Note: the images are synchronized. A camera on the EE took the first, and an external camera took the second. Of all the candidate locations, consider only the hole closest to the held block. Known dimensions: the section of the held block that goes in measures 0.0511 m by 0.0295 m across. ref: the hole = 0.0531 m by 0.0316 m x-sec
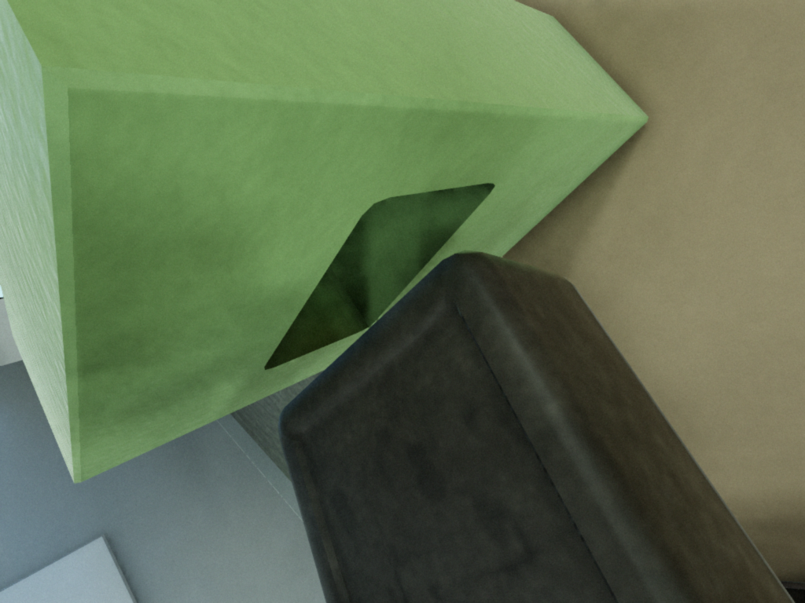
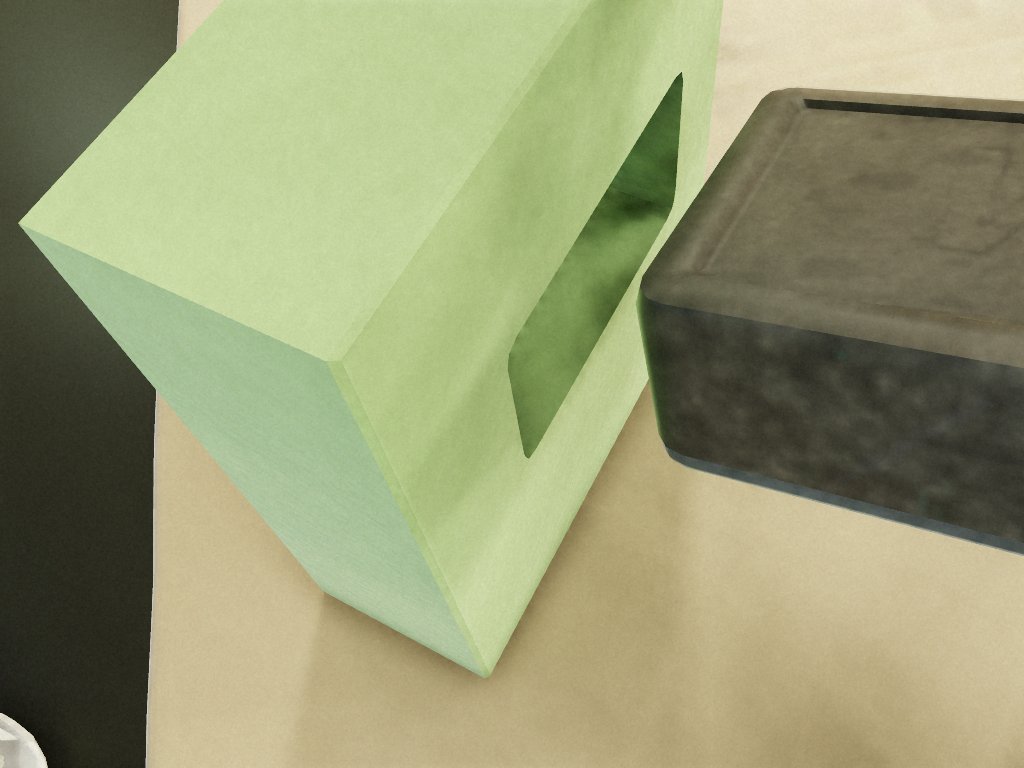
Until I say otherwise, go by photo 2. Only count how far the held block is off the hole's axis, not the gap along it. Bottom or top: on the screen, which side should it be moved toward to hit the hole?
bottom
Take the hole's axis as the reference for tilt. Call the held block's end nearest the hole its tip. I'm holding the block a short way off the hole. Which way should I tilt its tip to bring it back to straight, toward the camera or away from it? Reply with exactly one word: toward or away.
toward
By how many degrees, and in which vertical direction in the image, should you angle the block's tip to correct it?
10° up
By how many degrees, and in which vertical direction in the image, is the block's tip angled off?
10° down
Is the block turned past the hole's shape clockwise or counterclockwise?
clockwise
